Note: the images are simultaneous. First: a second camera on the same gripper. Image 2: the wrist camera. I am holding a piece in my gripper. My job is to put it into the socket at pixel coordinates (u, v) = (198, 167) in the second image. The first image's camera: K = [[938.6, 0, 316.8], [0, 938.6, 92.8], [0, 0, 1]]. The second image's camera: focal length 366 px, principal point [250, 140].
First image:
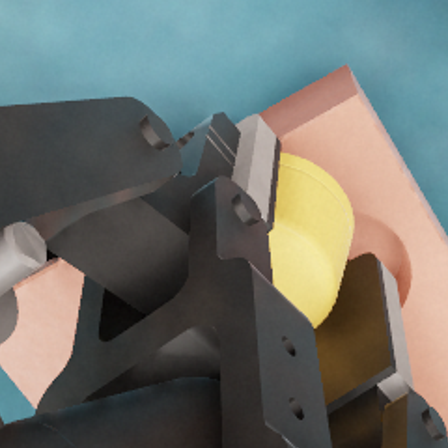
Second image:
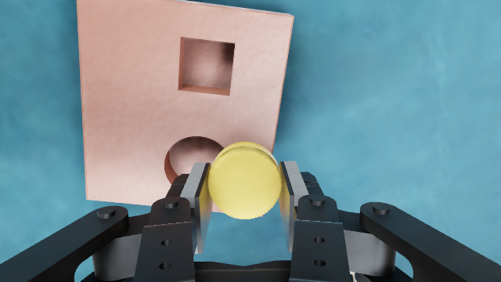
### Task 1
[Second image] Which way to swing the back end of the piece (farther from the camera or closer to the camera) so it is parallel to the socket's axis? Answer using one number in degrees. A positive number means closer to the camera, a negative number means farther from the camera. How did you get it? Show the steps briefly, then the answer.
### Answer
Leading end at [245, 175]
20 mm back along its center line: [245, 183]
If it were straight, that would be at [245, 197]
The difference has a component of 13.1 px closer to the camera
At about 2.22 px/mm, that's 13.1 / 2.22 = 5.9 mm
Its back end leans asin(5.9 / 20) = 17° that way, so its leading end points farther from the camera
Answer: -17

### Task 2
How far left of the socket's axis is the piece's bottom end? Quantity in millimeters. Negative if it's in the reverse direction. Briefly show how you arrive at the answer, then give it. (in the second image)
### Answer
Leading end at [245, 175], socket at [198, 167]
Gap along the axis ≈ 7.1 mm
Pushed straight in, it lands at [245, 168]
Its miss has a component of 46.7 px right
Scale that way ≈ 2.14 px/mm
Offset = 46.7 / 2.14 = 21.8 mm
Answer: -21.8
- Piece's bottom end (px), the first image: [277, 217]
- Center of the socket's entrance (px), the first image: [337, 278]
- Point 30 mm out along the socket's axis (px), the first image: [352, 359]
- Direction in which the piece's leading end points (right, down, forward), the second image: [-0.01, -0.07, 1.00]
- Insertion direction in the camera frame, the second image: [-0.01, -0.37, 0.93]
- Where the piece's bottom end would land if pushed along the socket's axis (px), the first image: [276, 202]
